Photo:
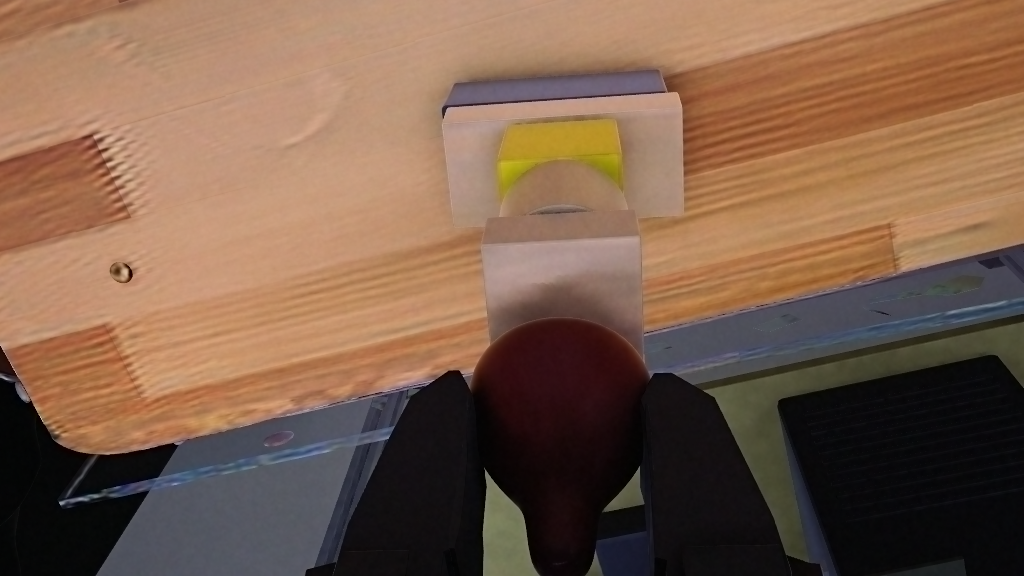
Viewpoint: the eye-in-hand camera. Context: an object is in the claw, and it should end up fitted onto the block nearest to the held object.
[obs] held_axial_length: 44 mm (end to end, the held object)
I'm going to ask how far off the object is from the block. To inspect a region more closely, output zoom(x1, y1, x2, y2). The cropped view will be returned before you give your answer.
zoom(290, 36, 830, 576)
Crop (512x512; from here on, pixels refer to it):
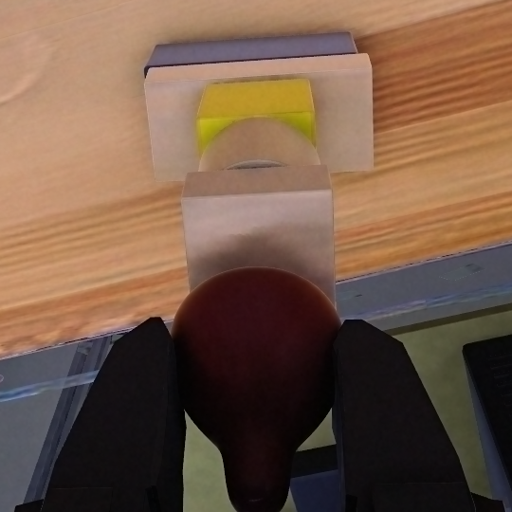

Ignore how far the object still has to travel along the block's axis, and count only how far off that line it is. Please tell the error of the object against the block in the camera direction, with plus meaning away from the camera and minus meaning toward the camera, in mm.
+3 mm

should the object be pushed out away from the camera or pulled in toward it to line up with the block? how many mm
pulled in toward the camera, 3 mm

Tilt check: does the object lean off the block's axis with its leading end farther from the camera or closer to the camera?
closer

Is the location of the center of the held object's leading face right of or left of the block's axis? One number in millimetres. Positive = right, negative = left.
-1

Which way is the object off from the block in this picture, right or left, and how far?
Left, 1 mm

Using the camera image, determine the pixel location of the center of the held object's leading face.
(256, 301)

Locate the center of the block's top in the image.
(260, 263)

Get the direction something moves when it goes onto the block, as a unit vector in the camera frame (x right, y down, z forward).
[0.05, -0.42, 0.91]

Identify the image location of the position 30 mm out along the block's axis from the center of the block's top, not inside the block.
(259, 342)

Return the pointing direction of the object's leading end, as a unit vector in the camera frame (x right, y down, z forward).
[0.03, -0.74, 0.67]

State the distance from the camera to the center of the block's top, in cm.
18.7 cm

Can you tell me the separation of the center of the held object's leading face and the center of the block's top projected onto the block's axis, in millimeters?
10 mm

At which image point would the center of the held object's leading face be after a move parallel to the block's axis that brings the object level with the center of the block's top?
(256, 278)
